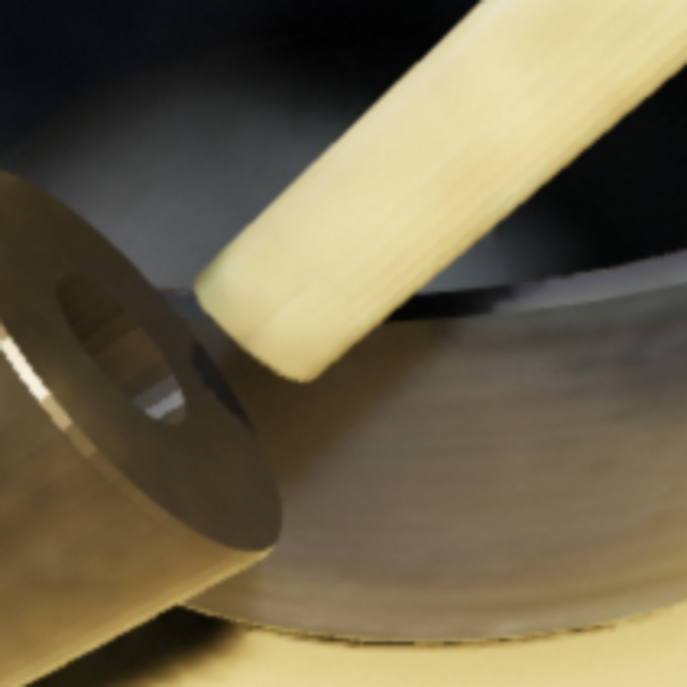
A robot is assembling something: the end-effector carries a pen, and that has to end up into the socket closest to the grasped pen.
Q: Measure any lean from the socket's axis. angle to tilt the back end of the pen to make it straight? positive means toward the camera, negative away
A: -2°
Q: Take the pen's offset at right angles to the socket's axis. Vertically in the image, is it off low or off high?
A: Low
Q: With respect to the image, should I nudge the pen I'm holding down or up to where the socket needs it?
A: up
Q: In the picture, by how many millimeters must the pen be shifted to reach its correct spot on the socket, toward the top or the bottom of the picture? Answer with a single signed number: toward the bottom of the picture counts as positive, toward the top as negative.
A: -3 mm
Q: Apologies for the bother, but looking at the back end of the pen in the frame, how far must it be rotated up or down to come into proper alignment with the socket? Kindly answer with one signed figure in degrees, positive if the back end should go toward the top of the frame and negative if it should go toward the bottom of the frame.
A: -9°
